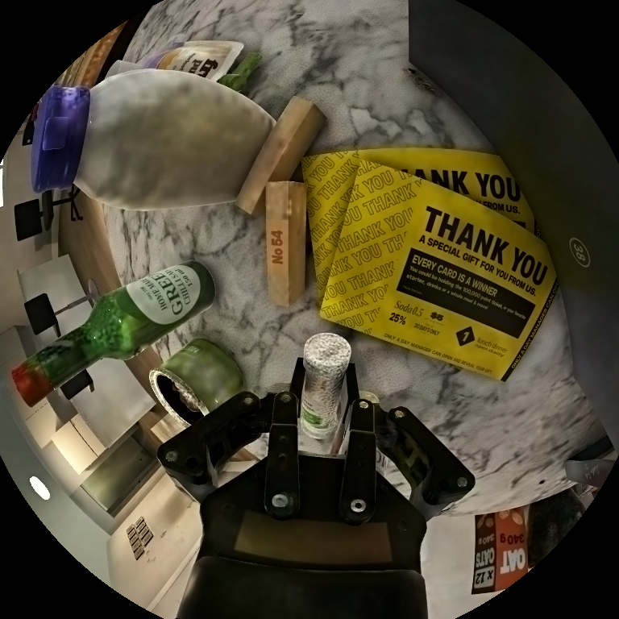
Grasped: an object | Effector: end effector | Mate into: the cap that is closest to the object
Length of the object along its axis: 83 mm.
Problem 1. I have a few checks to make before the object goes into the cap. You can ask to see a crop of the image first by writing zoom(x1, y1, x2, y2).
zoom(240, 310, 390, 460)
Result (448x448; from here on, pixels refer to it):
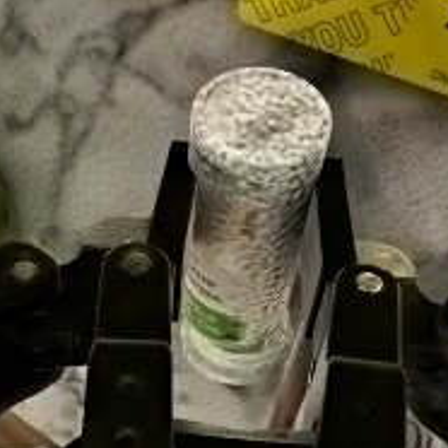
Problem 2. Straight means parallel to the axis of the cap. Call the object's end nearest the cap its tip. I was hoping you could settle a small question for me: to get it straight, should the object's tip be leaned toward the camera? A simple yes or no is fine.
Yes
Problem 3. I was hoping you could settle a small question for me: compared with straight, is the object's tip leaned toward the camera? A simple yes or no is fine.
No
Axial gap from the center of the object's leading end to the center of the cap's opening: 3 mm
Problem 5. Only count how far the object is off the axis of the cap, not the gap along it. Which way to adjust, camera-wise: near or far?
Far.
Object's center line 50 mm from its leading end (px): [247, 212]
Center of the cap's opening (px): [241, 315]
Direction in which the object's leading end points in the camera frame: [-0.05, 0.82, 0.58]
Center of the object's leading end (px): [231, 315]
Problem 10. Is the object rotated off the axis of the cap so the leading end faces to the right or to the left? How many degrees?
0°
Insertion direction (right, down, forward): [-0.09, 0.90, 0.42]
